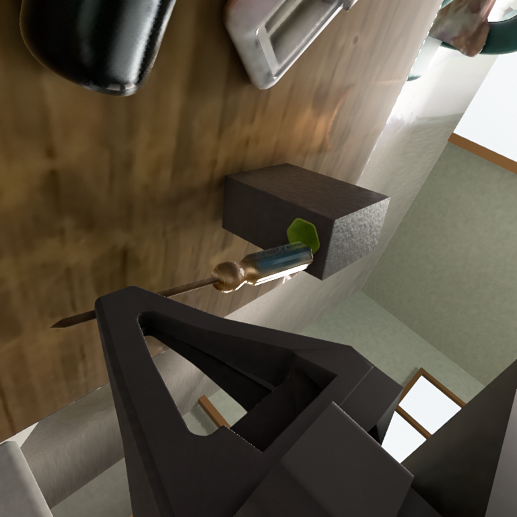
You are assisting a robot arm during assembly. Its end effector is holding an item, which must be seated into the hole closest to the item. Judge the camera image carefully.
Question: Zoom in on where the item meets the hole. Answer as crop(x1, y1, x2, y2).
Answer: crop(230, 210, 360, 340)
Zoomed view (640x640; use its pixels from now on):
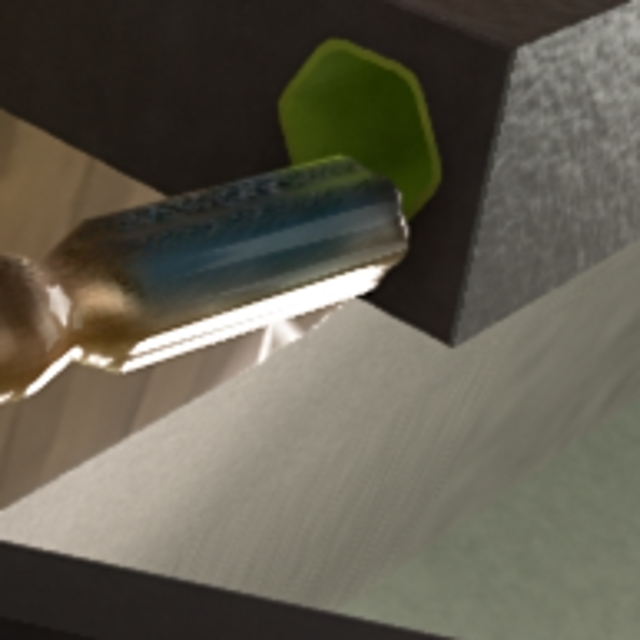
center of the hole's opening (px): (357, 140)
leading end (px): (372, 216)
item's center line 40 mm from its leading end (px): (82, 301)
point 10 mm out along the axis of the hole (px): (295, 167)
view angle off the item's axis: 41°
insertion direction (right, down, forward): [0.69, -0.30, 0.66]
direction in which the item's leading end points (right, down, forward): [0.72, -0.19, 0.67]
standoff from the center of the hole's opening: 2.0 mm
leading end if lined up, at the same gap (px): (345, 145)
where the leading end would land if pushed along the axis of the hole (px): (384, 211)

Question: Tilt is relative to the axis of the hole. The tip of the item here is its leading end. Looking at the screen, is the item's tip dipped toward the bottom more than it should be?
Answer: Yes

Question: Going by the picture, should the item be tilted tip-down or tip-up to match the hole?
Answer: tip-up

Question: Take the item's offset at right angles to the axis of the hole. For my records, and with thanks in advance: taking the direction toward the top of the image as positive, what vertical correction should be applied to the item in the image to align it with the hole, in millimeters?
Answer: +7.7 mm

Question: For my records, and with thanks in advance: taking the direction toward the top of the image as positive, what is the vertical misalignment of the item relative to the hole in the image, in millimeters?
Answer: -7.7 mm
